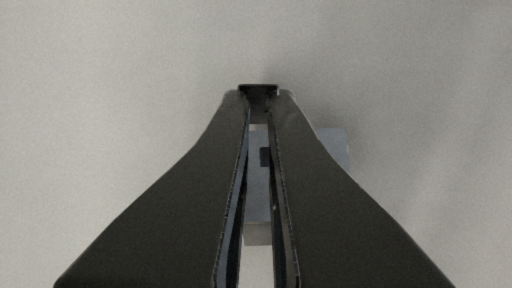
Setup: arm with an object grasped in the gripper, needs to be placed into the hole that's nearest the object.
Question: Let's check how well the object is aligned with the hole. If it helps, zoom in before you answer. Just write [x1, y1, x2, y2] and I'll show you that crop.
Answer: [180, 40, 380, 240]
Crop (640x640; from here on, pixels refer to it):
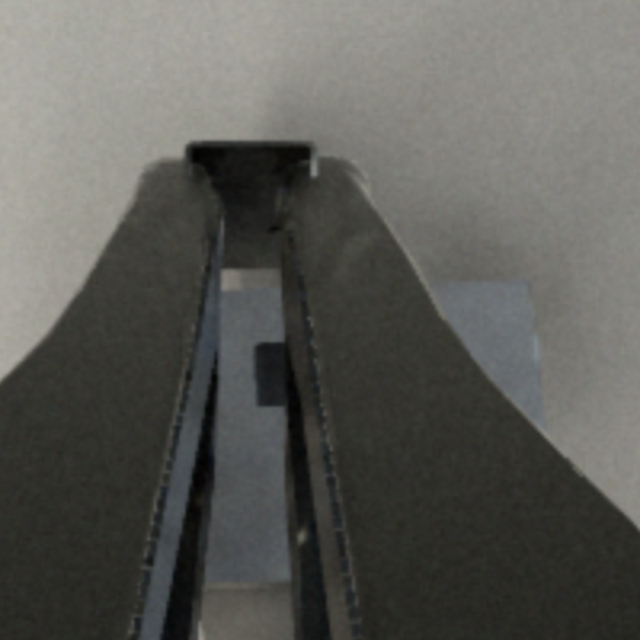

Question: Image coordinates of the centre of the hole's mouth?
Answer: [315, 372]

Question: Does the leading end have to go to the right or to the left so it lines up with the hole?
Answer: Right

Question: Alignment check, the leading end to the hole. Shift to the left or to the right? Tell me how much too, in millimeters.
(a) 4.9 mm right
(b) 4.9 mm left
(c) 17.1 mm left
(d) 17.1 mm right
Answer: a

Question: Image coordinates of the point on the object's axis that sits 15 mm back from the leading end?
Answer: [252, 209]

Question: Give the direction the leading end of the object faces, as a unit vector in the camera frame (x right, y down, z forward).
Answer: [0.02, 0.38, 0.92]

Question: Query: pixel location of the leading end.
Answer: [255, 291]

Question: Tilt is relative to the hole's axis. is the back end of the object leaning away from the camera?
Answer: no

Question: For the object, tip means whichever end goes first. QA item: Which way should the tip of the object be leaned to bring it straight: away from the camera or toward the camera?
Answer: The tip should be leaned 8.4° toward the camera.

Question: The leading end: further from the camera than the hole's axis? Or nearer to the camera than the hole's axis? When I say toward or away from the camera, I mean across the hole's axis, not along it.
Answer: Nearer

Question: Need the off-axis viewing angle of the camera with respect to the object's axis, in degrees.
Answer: 23.9

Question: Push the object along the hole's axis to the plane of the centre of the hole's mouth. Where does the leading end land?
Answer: [261, 407]

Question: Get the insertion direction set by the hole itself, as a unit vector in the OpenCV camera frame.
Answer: [0.04, 0.51, 0.86]
